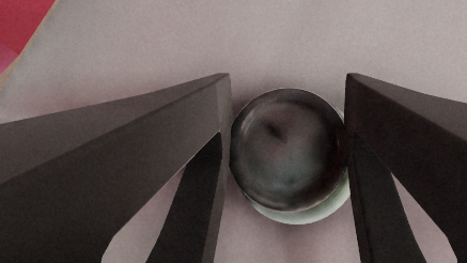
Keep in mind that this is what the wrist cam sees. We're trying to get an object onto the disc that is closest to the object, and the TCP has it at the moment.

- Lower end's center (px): [288, 147]
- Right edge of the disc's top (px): [360, 153]
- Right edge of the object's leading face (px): [348, 147]
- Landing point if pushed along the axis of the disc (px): [288, 151]
